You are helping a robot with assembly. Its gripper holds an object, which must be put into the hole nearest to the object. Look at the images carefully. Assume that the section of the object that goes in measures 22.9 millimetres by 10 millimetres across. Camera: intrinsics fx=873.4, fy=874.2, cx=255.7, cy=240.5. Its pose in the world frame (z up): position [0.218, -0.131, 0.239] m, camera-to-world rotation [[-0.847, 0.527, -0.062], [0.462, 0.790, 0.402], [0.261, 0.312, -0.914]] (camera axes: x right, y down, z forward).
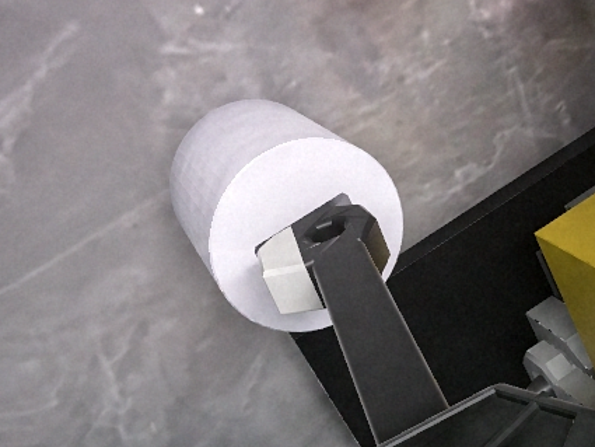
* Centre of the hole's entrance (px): [309, 239]
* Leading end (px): [317, 236]
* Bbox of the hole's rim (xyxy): [252, 190, 365, 287]
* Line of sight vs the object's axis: 26°
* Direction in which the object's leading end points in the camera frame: [-0.10, -0.41, 0.91]
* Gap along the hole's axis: 17 mm
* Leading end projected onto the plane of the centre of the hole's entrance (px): [291, 212]
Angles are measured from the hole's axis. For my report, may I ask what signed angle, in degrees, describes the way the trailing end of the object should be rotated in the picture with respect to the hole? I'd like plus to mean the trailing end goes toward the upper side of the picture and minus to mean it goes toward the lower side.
+5°
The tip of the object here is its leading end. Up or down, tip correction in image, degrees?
Down 5°
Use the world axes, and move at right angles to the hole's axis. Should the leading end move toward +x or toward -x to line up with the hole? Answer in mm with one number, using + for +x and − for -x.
-1
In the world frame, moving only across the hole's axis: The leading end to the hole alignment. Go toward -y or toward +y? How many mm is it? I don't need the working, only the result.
8 mm +y
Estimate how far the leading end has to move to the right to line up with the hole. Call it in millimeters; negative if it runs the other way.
4
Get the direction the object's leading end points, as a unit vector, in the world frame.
[-0.19, -0.01, -0.98]
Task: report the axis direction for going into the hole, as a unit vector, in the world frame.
[0.00, 0.00, -1.00]
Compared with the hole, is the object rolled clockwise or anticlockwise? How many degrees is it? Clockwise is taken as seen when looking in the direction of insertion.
5° clockwise
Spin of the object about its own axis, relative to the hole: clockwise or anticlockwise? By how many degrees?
5° clockwise
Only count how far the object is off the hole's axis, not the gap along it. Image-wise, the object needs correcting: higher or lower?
Lower
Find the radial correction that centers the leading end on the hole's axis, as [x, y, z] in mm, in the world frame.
[-0.7, 7.7, 0.0]
